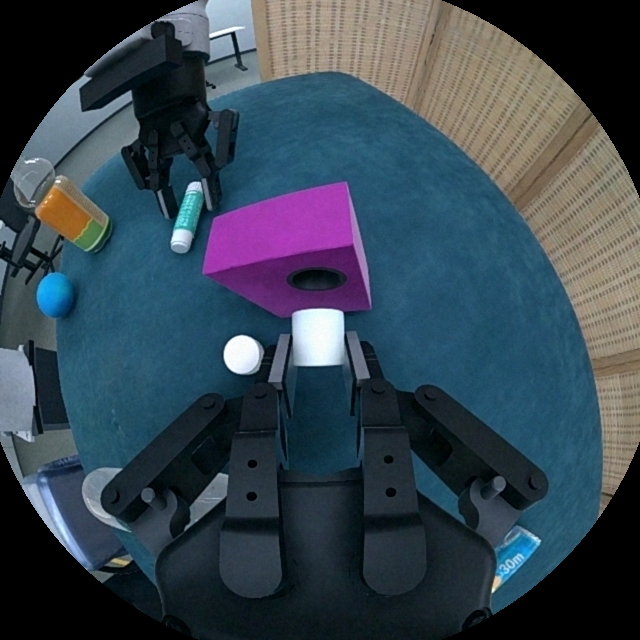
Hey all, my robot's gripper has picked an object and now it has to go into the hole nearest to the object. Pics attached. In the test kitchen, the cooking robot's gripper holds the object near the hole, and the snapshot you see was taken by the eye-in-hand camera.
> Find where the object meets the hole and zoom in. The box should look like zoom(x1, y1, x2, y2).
zoom(250, 230, 400, 380)
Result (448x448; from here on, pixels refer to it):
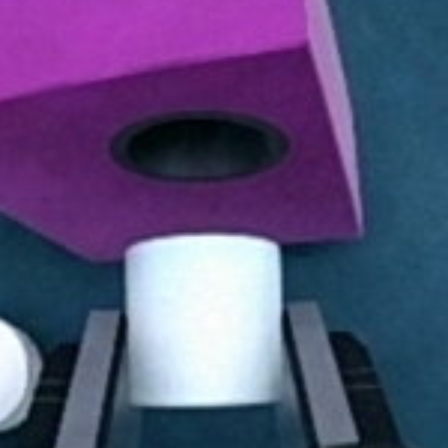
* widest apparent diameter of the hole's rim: 148 px
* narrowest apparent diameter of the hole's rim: 59 px
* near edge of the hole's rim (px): (198, 118)
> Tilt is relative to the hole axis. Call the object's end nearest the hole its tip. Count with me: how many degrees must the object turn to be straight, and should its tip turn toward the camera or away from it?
4 degrees, away from the camera.
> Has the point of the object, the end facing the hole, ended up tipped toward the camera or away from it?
Toward the camera
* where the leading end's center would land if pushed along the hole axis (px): (200, 147)
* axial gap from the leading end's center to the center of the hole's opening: 18.7 mm
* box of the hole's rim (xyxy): [125, 118, 273, 177]
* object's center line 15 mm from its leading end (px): (205, 342)
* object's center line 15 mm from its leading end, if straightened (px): (204, 341)
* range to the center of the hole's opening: 12.4 cm
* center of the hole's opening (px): (199, 150)
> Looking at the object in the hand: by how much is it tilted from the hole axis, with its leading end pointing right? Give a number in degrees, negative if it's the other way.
0
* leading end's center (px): (202, 251)
